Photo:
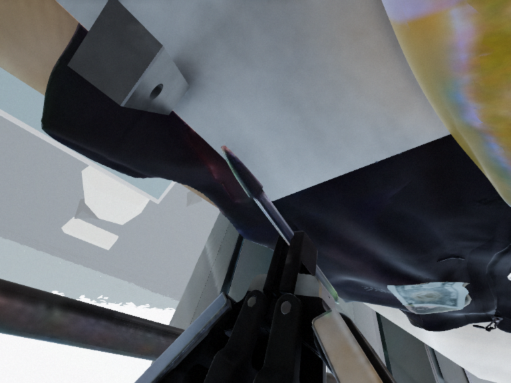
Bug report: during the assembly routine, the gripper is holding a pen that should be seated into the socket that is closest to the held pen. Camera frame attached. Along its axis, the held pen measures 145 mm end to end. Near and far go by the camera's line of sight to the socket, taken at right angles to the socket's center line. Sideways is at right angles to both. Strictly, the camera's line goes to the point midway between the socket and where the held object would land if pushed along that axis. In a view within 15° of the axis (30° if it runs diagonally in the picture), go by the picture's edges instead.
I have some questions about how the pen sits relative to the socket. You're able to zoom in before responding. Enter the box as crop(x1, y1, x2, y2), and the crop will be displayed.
crop(130, 40, 290, 200)
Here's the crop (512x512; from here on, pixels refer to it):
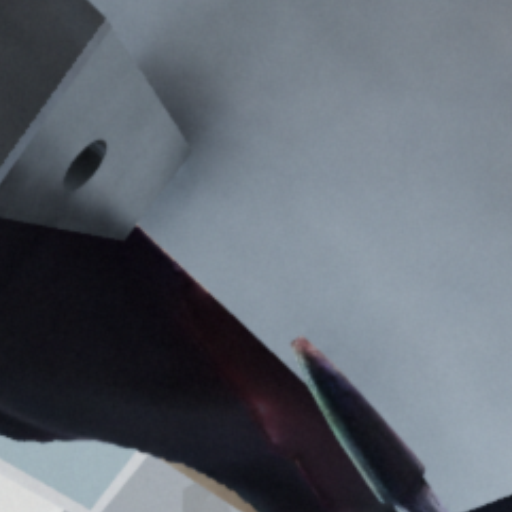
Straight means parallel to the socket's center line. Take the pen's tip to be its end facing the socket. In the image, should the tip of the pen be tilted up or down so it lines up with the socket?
down
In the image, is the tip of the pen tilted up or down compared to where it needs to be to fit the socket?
up
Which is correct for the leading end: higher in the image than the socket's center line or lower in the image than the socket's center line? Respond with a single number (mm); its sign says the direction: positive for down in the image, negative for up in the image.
-1.1
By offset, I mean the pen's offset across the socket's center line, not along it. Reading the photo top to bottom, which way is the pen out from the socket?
Toward the top
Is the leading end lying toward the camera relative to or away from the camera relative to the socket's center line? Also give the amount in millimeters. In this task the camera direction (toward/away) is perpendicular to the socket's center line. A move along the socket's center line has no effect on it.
away, 1.6 mm
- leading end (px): (295, 339)
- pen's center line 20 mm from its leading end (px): (372, 441)
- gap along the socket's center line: 32.5 mm
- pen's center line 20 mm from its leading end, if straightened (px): (388, 421)
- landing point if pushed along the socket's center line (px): (94, 162)
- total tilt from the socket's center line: 13°
